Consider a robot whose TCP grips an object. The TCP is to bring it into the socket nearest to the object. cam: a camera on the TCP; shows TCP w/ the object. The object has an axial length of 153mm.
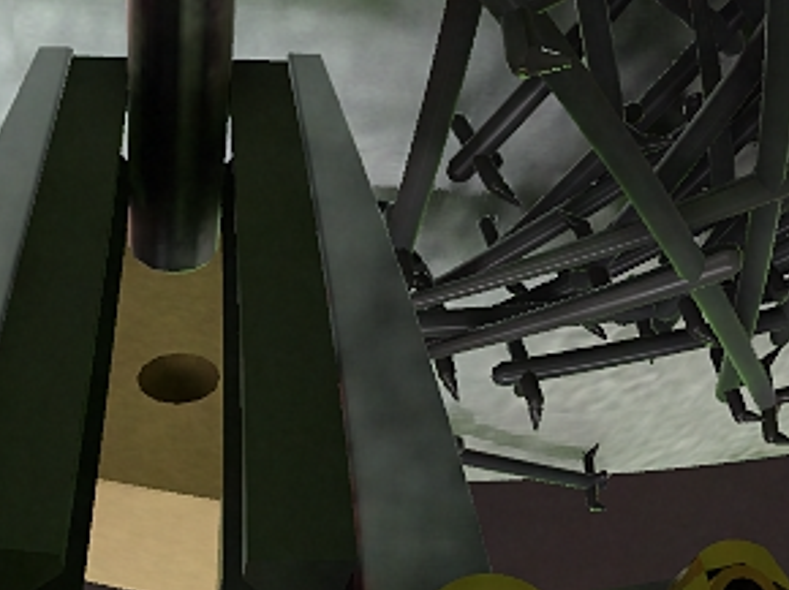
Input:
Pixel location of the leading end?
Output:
[172, 254]

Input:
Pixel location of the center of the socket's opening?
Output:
[178, 377]

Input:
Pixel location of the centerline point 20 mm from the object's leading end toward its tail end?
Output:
[177, 142]

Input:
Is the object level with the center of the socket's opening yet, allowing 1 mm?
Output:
no

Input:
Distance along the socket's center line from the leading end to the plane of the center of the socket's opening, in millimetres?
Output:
34.2 mm

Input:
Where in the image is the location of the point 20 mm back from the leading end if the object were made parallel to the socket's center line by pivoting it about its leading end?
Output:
[166, 142]

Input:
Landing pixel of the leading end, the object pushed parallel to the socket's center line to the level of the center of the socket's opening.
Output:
[179, 394]

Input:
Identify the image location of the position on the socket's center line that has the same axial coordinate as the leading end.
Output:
[171, 236]

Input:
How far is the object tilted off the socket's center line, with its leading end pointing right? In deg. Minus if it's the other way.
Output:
-4

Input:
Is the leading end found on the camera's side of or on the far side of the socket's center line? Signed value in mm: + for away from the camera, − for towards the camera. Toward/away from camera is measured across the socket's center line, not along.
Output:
-3.7

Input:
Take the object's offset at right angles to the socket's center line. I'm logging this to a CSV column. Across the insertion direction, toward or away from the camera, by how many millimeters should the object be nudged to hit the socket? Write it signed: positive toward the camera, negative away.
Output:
-3.7

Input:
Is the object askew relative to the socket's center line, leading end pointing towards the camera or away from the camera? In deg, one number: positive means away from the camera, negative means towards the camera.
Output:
0
